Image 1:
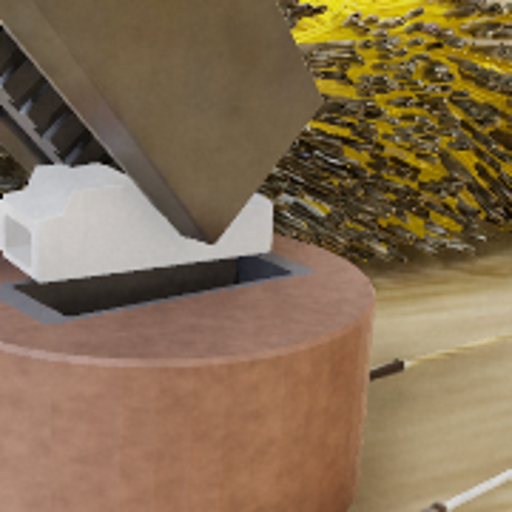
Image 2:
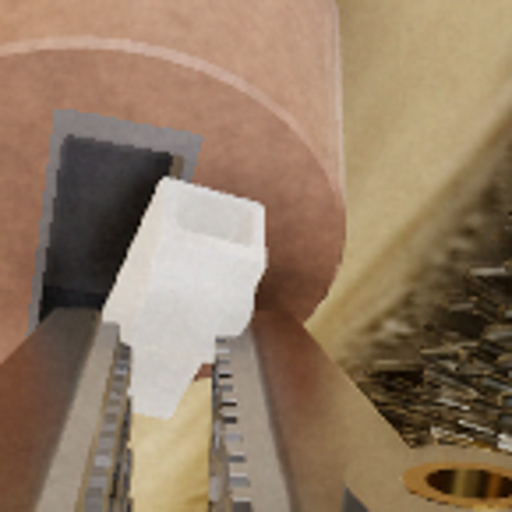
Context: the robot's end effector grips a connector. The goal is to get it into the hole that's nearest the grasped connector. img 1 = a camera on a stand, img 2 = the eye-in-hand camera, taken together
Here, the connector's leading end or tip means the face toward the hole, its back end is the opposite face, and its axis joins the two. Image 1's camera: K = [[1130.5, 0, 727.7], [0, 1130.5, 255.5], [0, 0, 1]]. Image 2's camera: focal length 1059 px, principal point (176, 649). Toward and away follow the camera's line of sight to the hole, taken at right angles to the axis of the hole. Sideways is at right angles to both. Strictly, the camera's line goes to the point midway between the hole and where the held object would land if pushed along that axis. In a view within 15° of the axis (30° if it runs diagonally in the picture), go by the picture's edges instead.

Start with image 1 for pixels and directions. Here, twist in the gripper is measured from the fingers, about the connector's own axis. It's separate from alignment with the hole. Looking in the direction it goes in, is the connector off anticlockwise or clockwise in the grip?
clockwise
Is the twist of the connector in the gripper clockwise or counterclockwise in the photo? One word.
clockwise
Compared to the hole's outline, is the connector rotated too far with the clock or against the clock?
with
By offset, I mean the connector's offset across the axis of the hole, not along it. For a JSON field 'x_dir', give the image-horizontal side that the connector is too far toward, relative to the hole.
left
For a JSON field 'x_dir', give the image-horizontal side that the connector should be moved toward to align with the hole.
right
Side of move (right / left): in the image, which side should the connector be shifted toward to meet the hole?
Right
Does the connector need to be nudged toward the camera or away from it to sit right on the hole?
Toward it
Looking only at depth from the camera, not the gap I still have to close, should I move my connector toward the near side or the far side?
Toward the near side.
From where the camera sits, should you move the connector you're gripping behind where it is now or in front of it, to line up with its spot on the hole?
In front
